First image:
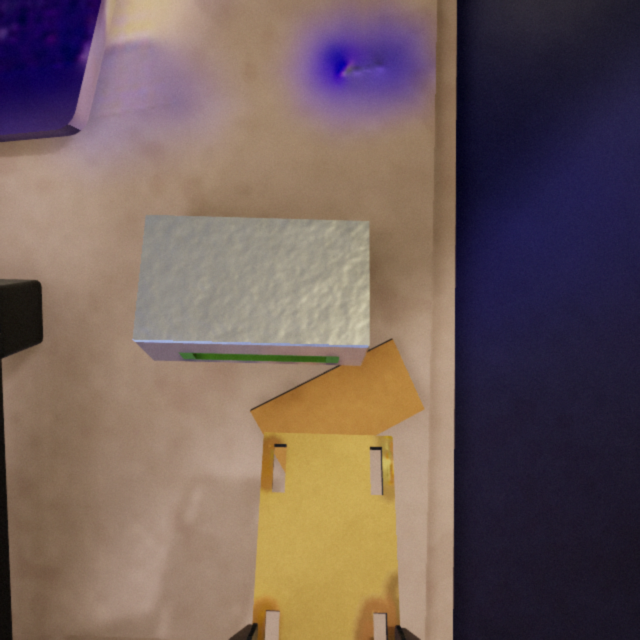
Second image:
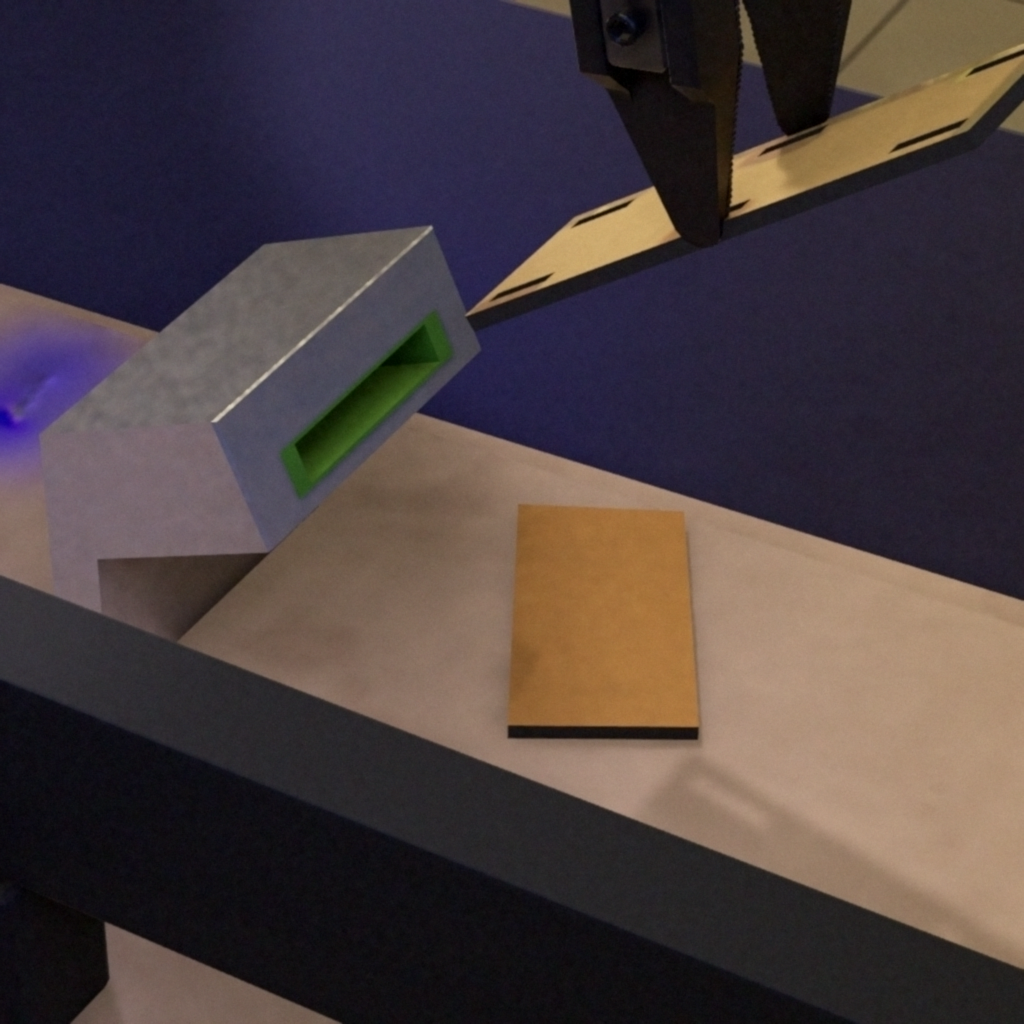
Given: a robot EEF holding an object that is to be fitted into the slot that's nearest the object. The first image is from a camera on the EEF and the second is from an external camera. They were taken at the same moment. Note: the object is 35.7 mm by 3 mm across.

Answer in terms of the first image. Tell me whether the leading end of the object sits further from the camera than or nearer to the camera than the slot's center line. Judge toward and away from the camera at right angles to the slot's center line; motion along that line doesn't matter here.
nearer
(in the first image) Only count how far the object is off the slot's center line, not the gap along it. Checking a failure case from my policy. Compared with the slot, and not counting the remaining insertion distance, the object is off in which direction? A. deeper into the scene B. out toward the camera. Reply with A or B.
B
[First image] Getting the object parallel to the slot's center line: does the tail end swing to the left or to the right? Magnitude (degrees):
0°
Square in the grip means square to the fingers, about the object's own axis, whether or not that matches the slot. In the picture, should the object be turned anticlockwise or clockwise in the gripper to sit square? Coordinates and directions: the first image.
anticlockwise
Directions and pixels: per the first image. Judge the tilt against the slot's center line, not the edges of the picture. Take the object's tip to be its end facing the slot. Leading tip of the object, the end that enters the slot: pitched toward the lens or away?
Away
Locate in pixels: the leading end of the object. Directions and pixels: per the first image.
(328, 435)
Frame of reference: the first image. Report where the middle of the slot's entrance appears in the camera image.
(260, 357)
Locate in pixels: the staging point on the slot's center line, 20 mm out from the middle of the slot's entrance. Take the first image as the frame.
(256, 423)
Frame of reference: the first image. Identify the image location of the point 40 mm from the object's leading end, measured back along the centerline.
(326, 590)
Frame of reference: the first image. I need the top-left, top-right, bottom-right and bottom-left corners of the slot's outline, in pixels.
(192, 353), (326, 356), (325, 362), (196, 358)
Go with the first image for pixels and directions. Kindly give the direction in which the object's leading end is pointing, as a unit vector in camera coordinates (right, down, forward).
[0.02, -0.88, 0.48]
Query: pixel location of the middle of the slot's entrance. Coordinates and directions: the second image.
(369, 401)
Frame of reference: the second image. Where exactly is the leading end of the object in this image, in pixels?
(525, 273)
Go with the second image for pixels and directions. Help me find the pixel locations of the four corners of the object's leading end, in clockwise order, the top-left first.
(463, 316), (575, 217), (583, 232), (473, 332)
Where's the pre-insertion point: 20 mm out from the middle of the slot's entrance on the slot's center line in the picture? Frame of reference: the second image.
(463, 395)
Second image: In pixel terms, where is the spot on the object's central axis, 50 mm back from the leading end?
(751, 188)
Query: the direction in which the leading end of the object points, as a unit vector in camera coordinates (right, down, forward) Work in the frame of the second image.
[-0.70, 0.22, 0.68]
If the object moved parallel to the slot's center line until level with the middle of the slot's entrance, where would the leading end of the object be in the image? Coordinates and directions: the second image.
(411, 284)
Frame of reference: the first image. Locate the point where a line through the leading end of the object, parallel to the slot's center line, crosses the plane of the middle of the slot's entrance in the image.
(329, 351)
